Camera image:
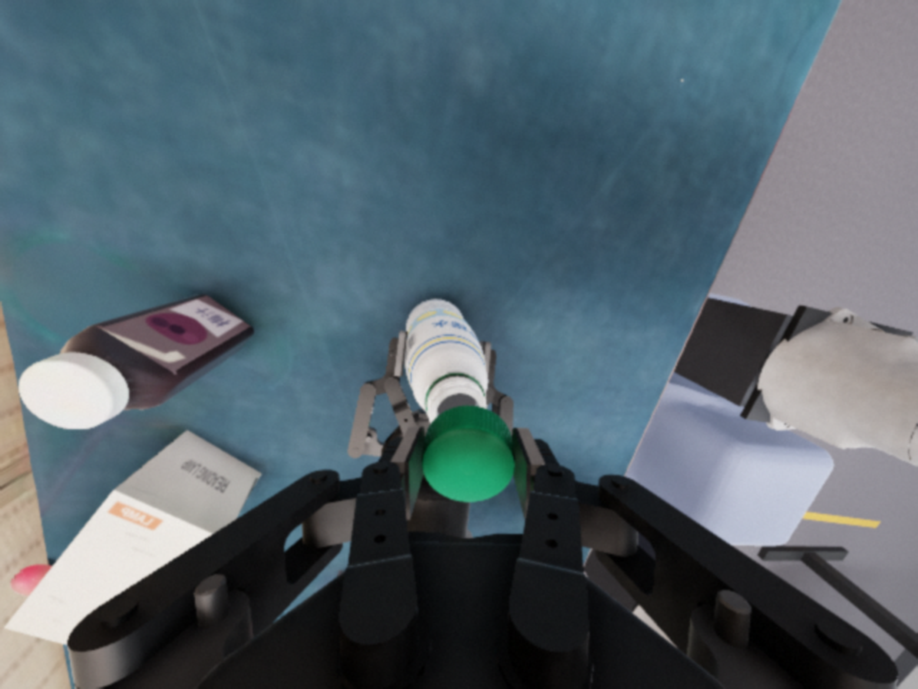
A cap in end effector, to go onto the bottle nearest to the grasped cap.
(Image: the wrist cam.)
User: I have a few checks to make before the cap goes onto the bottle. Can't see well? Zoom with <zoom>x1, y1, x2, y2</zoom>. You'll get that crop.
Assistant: <zoom>380, 320, 550, 490</zoom>
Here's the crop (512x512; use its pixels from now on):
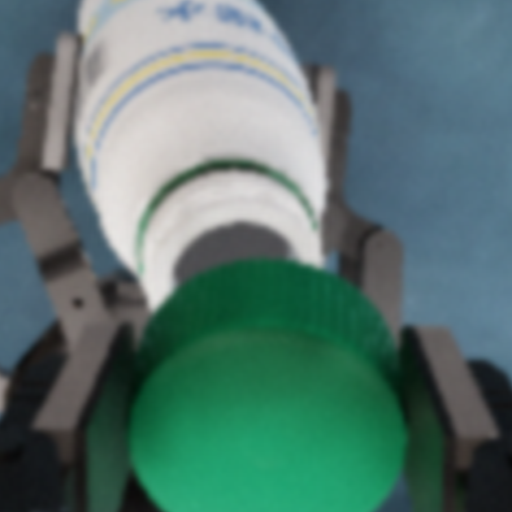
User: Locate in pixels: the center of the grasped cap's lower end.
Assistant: [266, 371]
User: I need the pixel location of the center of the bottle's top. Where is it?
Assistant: [237, 282]
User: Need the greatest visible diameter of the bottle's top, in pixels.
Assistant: 177 px
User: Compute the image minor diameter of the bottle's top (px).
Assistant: 152 px
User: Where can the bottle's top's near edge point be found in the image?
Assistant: [216, 205]
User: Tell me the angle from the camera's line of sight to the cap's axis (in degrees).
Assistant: 37.4°
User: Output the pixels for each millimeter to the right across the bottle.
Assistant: 5.2
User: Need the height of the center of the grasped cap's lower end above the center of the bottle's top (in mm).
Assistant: 33.7 mm
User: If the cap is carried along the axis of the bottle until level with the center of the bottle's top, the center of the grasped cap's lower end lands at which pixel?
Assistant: [237, 264]
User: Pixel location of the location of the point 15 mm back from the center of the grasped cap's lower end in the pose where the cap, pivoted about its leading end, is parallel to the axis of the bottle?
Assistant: [284, 433]
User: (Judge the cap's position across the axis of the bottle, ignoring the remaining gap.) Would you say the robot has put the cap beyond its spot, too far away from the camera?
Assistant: No
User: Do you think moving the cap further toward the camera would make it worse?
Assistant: Yes
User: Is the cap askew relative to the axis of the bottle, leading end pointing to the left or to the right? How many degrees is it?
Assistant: right, 9.9°
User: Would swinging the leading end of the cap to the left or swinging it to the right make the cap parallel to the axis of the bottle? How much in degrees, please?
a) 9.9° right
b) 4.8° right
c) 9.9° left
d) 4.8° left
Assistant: c
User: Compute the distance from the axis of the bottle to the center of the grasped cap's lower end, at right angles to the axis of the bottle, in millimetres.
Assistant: 4.0 mm
